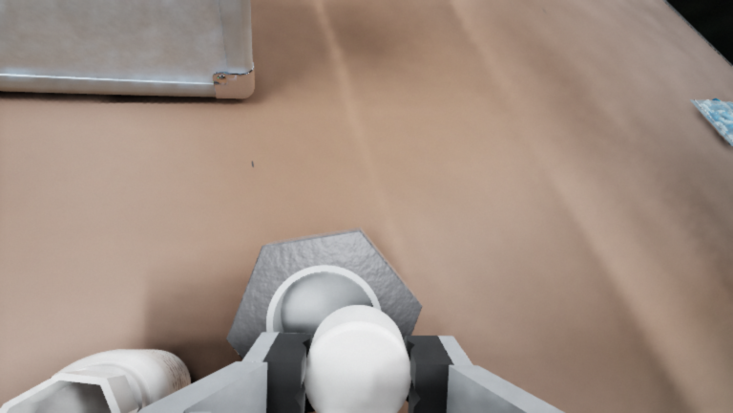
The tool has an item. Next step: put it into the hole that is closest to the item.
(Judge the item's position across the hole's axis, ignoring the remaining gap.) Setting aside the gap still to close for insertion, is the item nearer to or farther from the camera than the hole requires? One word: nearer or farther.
farther
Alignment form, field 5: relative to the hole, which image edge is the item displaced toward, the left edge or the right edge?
Right edge
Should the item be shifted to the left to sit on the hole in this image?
Yes
